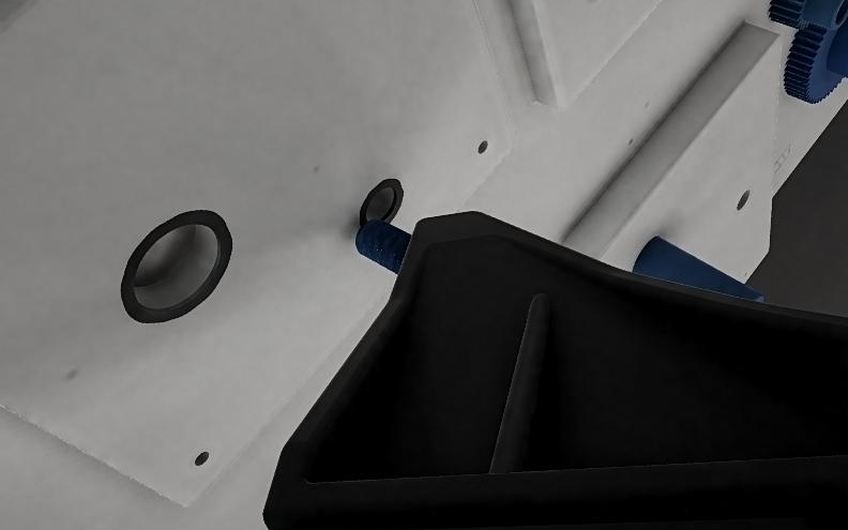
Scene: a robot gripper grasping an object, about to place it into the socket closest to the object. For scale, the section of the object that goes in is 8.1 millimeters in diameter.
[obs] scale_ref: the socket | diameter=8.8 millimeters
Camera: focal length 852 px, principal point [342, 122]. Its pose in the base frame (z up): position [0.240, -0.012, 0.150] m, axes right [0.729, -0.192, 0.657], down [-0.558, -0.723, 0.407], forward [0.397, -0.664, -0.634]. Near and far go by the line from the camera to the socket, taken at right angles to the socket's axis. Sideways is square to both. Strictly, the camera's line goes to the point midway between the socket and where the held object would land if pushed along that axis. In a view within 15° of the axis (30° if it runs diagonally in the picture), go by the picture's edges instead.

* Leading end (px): [371, 236]
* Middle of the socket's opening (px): [381, 206]
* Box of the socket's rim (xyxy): [366, 187, 397, 224]
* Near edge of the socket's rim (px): [372, 199]
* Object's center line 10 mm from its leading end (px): [401, 252]
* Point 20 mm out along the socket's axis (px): [452, 254]
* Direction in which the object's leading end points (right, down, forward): [-0.57, -0.19, 0.80]
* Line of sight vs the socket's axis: 56 degrees
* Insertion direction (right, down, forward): [-0.66, -0.41, 0.63]
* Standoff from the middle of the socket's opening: 3.5 mm
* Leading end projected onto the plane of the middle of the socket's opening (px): [359, 228]
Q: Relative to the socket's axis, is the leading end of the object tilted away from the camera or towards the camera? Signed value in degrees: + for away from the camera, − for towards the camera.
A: +15
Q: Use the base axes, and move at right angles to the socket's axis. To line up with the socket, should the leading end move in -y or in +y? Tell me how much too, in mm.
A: +y, 0.9 mm
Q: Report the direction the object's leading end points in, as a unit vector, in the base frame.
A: [0.01, -0.28, -0.96]
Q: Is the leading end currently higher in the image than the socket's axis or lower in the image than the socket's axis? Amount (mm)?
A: Lower, 6.4 mm
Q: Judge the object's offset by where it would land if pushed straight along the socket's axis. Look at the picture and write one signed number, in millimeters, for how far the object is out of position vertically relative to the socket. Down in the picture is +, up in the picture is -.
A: +6.4 mm
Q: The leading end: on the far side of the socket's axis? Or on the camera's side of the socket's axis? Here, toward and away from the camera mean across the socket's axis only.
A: Camera's side
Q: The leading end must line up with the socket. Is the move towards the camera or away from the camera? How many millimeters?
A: Away, 2.1 mm
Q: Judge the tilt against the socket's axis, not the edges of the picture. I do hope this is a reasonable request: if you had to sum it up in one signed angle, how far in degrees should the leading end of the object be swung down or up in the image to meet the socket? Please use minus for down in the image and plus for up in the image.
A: +6°
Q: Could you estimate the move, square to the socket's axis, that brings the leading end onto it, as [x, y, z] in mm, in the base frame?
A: [6.7, 0.9, 0.0]
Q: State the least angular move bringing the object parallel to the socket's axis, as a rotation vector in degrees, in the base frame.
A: [16, 1, 0]
